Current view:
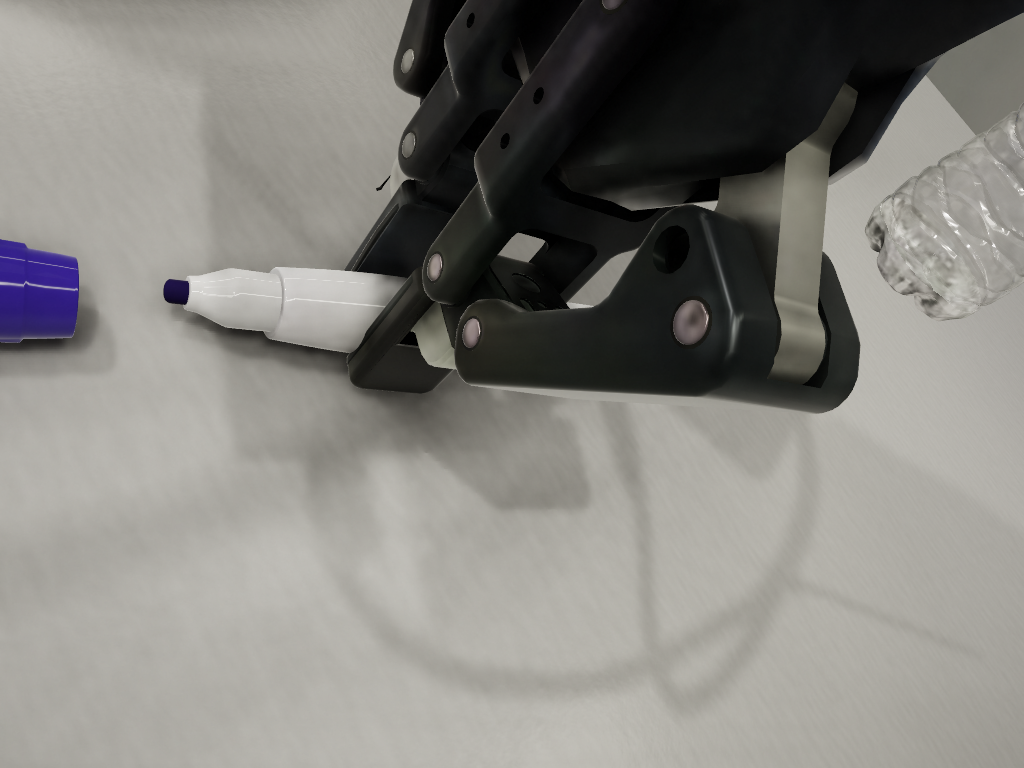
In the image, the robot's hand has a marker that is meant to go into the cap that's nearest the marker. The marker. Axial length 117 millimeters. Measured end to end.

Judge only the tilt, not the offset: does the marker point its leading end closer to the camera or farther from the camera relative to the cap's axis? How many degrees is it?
0°
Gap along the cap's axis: 15.0 mm
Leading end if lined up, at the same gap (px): [163, 305]
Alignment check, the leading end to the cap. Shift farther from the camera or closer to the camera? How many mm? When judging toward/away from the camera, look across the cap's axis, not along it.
1.9 mm closer
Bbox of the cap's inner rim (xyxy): [69, 262, 78, 332]
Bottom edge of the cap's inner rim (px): [71, 332]
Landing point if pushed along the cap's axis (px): [73, 281]
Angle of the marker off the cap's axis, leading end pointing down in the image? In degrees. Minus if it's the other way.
-1
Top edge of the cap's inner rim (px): [75, 262]
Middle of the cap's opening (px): [73, 297]
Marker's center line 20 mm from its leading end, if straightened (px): [265, 299]
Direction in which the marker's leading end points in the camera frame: [-0.82, -0.06, -0.57]
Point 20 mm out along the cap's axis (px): [190, 307]
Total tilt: 1°
